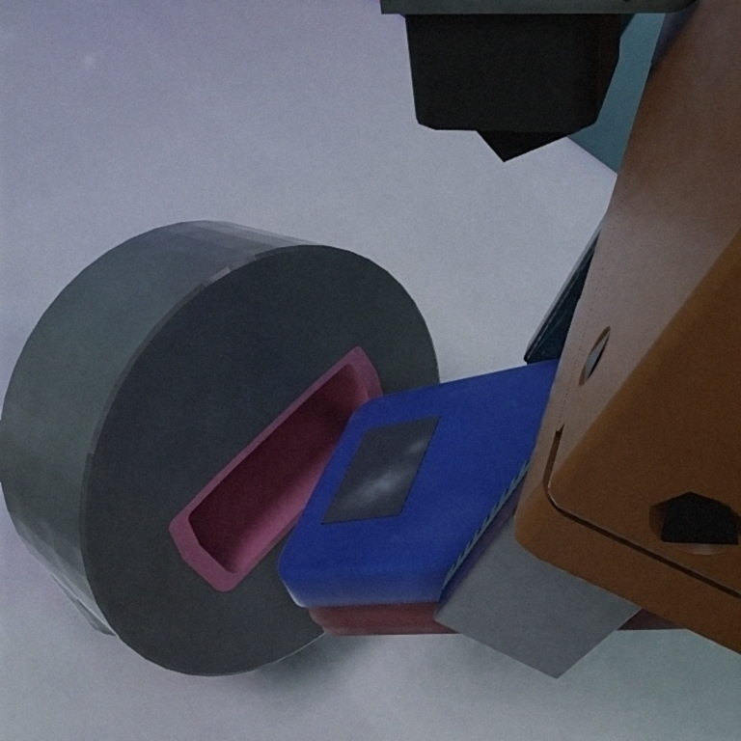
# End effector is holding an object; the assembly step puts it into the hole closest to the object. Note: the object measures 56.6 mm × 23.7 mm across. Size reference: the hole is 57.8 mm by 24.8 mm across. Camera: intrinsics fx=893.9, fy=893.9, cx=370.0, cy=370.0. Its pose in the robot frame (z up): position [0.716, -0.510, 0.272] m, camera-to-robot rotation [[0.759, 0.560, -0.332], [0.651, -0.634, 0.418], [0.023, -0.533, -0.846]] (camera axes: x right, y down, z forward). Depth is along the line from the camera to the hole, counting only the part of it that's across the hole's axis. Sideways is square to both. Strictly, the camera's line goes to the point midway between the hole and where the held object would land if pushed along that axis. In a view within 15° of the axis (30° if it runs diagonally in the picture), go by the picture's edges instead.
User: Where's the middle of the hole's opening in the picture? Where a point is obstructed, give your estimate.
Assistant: (291, 468)
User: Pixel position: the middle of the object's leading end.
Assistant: (337, 513)
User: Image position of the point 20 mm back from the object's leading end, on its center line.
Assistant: (408, 505)
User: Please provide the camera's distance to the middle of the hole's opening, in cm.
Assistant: 22.1 cm
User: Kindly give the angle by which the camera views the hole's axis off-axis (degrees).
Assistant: 45
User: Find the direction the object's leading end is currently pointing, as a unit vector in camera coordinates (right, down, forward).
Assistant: [-0.79, 0.19, 0.58]
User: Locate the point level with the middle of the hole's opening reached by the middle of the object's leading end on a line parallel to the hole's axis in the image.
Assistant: (288, 486)
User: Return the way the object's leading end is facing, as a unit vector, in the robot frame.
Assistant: [-0.69, -0.39, -0.61]
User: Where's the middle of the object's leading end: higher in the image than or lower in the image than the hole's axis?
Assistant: Lower
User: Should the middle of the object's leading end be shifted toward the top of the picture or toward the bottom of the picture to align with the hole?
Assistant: Up
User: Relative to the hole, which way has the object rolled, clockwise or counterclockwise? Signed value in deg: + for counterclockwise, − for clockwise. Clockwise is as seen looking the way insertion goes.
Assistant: 1
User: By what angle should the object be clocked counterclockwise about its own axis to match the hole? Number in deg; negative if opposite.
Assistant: -1
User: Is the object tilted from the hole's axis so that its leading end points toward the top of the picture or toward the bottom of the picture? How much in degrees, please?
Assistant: 27° down
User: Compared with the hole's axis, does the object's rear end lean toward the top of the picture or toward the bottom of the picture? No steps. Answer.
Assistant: Up
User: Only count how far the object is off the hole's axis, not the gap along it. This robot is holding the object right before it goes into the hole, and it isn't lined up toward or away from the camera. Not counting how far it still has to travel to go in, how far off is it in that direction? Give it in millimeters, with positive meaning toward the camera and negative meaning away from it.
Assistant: -2.2 mm
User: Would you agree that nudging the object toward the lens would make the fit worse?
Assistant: No
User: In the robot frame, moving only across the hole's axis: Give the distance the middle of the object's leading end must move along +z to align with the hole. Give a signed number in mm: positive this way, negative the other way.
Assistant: 3.3
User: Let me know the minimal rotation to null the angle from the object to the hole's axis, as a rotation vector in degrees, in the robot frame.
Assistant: [11, 13, -21]
